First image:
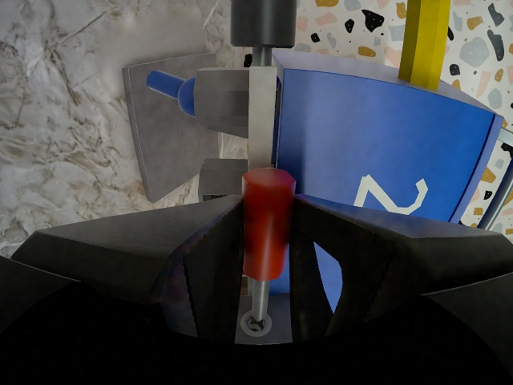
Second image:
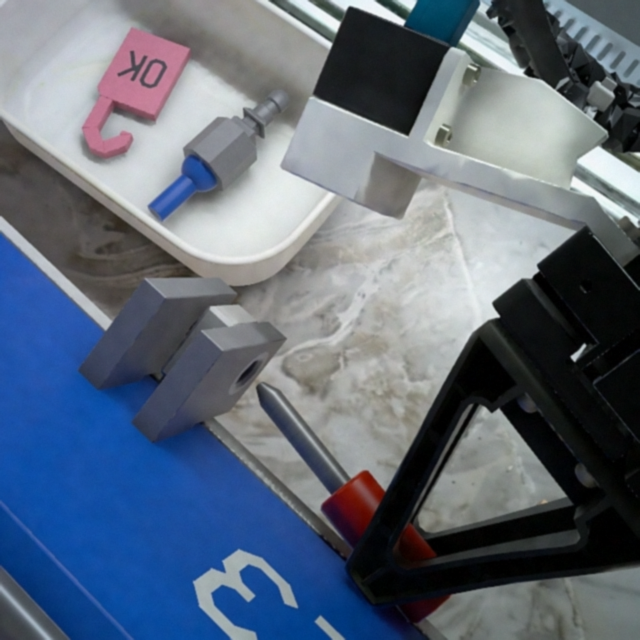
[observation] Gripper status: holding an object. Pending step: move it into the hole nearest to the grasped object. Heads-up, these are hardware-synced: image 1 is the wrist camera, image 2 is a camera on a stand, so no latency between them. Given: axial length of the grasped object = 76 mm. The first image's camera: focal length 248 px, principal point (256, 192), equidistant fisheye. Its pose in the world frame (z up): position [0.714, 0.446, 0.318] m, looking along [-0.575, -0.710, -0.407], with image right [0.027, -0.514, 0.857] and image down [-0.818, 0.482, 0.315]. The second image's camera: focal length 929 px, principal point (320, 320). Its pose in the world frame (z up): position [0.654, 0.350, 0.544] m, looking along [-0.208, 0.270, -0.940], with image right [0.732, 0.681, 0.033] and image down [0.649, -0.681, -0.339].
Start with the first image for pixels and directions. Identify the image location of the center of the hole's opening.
(256, 322)
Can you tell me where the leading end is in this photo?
(258, 319)
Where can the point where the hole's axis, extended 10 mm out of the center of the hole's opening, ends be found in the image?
(256, 314)
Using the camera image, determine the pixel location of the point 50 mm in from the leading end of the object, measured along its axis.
(264, 241)
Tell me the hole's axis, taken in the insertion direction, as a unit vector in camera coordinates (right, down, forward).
[-0.03, 0.82, 0.58]
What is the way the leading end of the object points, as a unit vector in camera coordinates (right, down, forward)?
[-0.04, 0.90, 0.44]
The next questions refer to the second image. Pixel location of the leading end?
(259, 384)
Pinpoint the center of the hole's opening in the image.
(248, 373)
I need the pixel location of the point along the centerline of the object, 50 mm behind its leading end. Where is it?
(373, 527)
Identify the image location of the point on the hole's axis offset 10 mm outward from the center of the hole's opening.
(274, 397)
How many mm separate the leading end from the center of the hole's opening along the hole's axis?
4.6 mm
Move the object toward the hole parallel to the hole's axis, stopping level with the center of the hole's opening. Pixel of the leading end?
(247, 373)
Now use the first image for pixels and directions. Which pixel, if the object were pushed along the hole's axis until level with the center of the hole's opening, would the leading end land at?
(258, 323)
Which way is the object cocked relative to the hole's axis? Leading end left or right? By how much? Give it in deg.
0 deg
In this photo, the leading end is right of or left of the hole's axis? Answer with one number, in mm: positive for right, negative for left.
1.0
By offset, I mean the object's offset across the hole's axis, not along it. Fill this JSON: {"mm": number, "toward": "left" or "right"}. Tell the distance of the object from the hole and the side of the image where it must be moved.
{"mm": 1.0, "toward": "left"}
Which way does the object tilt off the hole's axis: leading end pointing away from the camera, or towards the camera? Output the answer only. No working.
towards
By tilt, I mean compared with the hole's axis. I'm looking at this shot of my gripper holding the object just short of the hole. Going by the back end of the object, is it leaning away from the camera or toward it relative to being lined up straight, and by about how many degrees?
Away from the camera, 9°
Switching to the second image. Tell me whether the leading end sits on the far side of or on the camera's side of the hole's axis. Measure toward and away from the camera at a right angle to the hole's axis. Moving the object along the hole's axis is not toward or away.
camera's side
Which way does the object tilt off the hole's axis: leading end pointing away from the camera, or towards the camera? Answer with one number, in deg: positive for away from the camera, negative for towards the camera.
-2
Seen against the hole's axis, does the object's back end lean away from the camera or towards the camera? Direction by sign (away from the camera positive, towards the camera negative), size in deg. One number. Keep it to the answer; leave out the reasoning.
2
